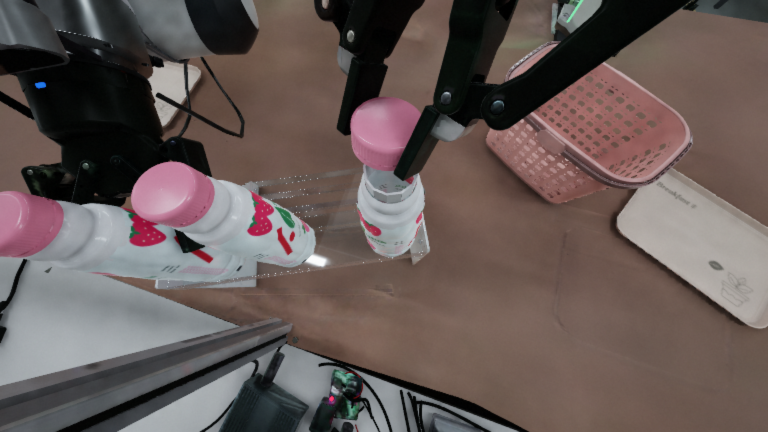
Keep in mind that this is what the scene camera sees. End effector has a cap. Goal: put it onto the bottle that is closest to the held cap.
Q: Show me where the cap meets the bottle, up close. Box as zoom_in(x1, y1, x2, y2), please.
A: zoom_in(300, 80, 440, 220)
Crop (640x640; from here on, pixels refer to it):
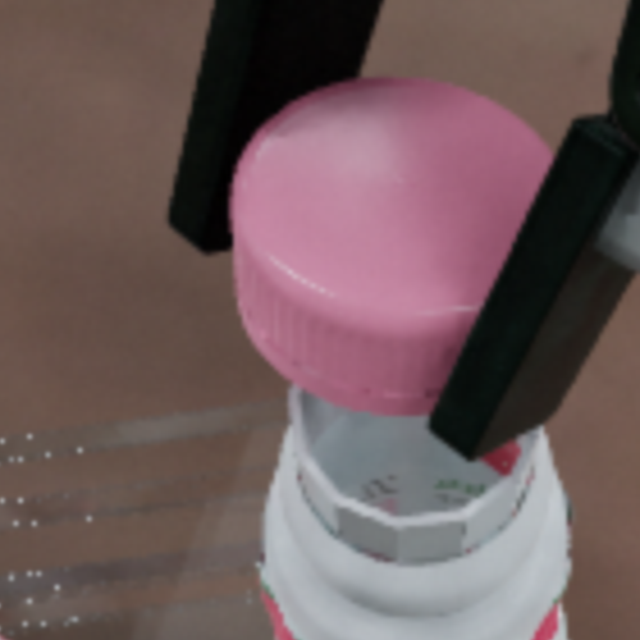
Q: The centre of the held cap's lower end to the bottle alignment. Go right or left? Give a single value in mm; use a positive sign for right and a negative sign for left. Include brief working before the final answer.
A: Lower end at [394, 287], bottle at [415, 408]
Gap along the axis ≈ 10.9 mm
Pushed straight on, it lands at [396, 334]
Its miss has a component of 17.3 px left
Scale that way ≈ 7.35 px/mm
Offset = 17.3 / 7.35 = 2.4 mm
Answer: 2.4
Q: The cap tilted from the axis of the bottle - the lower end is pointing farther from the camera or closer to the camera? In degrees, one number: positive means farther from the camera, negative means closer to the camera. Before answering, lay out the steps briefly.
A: Lower end at [394, 287]
10 mm back along its center line: [400, 227]
If it were straight, that would be at [393, 237]
The difference has a component of 10.6 px farther from the camera
At about 7.17 px/mm, that's 10.6 / 7.17 = 1.5 mm
Its rear end leans asin(1.5 / 10) = 9° that way, so its lower end points closer to the camera
Answer: -9
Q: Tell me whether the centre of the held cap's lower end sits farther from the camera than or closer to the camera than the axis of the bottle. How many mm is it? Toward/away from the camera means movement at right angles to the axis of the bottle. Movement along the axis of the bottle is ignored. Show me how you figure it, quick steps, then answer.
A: Lower end at [394, 287], bottle at [415, 408]
Gap along the axis ≈ 10.9 mm
Pushed straight on, it lands at [396, 334]
Its miss has a component of 75.0 px farther from the camera
Scale that way ≈ 6.54 px/mm
Offset = 75.0 / 6.54 = 11.5 mm
Answer: 11.5 mm farther
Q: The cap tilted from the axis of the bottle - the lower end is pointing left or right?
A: Left
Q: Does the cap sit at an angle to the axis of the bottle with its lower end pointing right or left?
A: Left
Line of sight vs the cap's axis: 43°
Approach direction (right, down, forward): [0.03, 0.29, 0.96]
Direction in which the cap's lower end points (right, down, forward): [-0.06, 0.42, 0.90]
